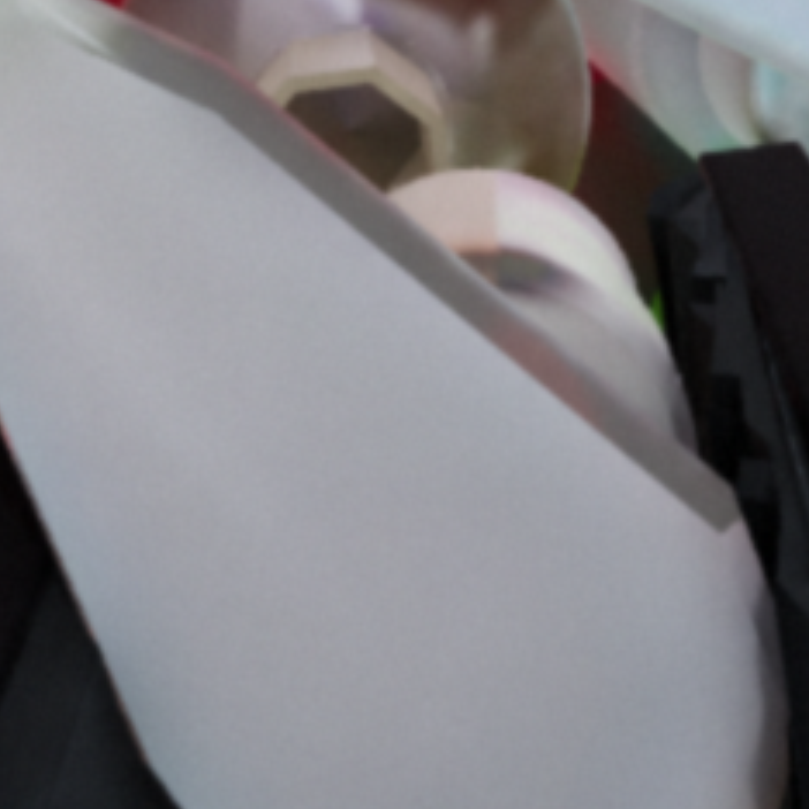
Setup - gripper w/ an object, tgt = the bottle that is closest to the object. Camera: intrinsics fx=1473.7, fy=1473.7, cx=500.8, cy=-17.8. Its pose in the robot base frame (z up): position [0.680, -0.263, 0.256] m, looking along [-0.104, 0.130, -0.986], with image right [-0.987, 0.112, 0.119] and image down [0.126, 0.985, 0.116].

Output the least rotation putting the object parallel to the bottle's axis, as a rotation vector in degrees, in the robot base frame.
[0, -5, 0]

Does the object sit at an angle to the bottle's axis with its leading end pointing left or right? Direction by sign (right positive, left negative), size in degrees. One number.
+5.0

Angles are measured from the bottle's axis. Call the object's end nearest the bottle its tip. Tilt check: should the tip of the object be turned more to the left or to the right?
left

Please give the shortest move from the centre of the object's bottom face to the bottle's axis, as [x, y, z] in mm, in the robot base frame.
[8.3, -5.8, 0.0]

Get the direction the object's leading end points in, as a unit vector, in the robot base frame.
[-0.09, -0.01, -1.00]

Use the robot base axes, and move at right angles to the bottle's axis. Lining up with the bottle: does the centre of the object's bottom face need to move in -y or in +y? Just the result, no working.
-y

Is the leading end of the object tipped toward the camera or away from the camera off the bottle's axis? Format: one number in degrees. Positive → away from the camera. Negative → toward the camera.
-0.1

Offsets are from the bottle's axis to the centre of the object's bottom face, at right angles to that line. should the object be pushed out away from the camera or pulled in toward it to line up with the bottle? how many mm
pulled in toward the camera, 6.3 mm

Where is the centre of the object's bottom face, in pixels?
(475, 330)

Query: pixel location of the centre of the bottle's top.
(343, 173)

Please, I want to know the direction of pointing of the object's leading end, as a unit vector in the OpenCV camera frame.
[-0.03, -0.13, 0.99]

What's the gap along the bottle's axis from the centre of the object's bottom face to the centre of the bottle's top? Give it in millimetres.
Hard to tell when looking along the axis: roughly 17 to 31 mm. A side view would help.

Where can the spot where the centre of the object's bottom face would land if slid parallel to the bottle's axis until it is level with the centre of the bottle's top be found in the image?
(444, 224)
